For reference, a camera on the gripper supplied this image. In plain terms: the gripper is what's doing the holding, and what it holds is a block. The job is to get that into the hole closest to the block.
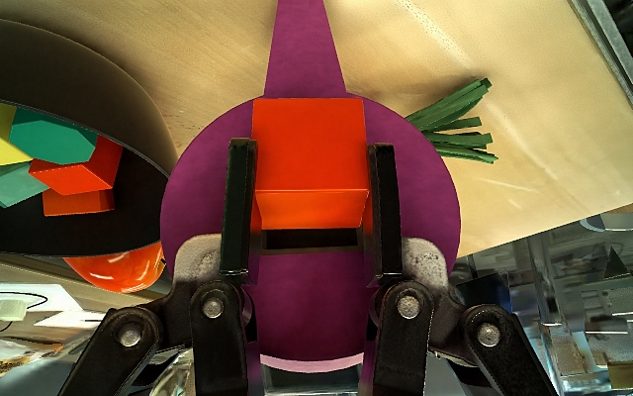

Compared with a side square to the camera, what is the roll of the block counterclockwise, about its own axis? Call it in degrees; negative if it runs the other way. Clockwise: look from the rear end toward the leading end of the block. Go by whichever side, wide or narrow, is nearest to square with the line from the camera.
1
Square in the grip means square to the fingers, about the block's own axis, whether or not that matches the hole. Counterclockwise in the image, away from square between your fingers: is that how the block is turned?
Yes
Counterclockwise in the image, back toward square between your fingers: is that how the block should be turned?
No
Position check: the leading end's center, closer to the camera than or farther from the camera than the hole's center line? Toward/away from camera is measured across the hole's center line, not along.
farther
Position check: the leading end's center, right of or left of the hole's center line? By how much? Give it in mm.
left, 1 mm
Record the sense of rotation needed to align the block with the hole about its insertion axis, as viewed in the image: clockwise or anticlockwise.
anticlockwise
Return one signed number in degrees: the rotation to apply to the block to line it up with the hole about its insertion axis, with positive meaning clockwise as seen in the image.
-2
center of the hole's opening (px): [310, 203]
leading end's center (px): [309, 186]
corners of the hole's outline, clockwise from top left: [262, 164], [355, 160], [364, 245], [261, 249]
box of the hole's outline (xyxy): [261, 160, 364, 249]
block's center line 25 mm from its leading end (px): [309, 145]
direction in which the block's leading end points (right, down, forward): [-0.02, 0.44, 0.90]
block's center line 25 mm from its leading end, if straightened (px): [308, 144]
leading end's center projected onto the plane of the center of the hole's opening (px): [309, 198]
